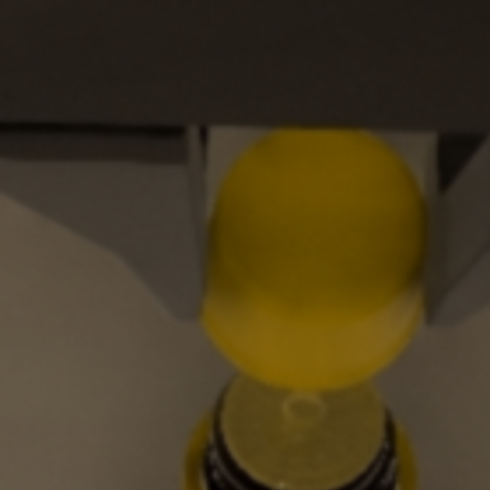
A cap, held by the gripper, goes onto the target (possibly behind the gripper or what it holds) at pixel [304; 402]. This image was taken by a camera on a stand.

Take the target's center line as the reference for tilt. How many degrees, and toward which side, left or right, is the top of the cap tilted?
2 degrees, right

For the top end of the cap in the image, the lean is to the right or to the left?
right

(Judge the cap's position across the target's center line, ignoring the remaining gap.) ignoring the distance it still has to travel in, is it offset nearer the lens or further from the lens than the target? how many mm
further from the lens, 7.4 mm

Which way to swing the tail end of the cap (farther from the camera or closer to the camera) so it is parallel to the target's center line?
farther

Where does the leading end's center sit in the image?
(309, 279)

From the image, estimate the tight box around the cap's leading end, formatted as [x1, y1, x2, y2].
[193, 168, 426, 392]

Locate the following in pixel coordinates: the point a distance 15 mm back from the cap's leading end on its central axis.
(318, 233)

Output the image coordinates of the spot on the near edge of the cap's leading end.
(301, 391)

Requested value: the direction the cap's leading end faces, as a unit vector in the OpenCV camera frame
[0.05, 0.28, 0.96]

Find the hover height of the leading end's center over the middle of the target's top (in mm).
10.6 mm

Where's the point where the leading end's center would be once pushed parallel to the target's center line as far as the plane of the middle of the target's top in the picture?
(306, 334)
